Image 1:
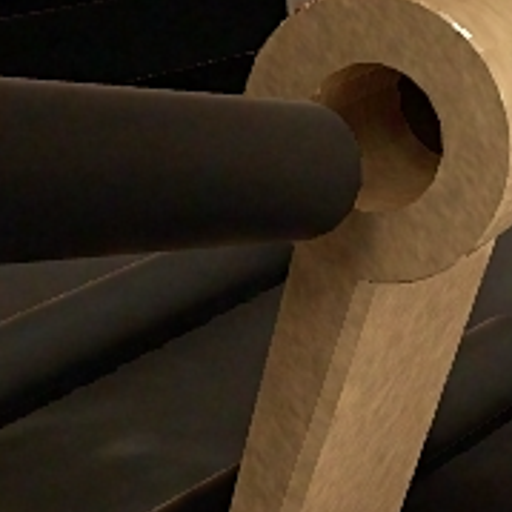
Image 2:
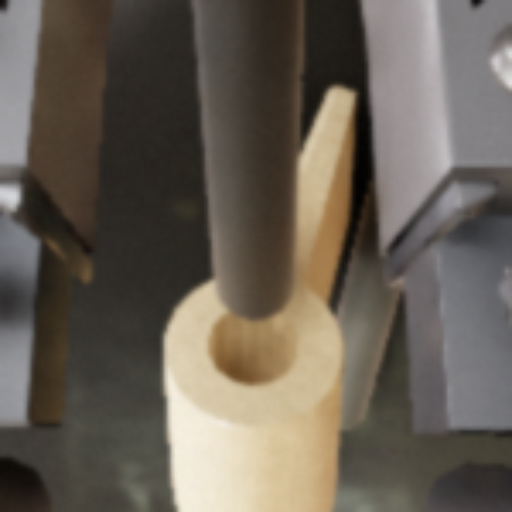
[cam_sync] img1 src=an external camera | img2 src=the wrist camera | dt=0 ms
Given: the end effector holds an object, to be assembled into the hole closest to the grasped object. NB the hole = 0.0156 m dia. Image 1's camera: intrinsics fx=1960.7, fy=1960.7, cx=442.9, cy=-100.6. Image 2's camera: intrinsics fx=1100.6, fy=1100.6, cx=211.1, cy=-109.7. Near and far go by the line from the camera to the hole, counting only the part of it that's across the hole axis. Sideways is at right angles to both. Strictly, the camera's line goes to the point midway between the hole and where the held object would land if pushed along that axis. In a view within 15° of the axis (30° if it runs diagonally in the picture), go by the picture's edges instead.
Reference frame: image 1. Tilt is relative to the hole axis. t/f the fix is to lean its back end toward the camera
false
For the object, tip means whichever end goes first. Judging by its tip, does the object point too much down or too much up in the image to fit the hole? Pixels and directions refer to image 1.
down
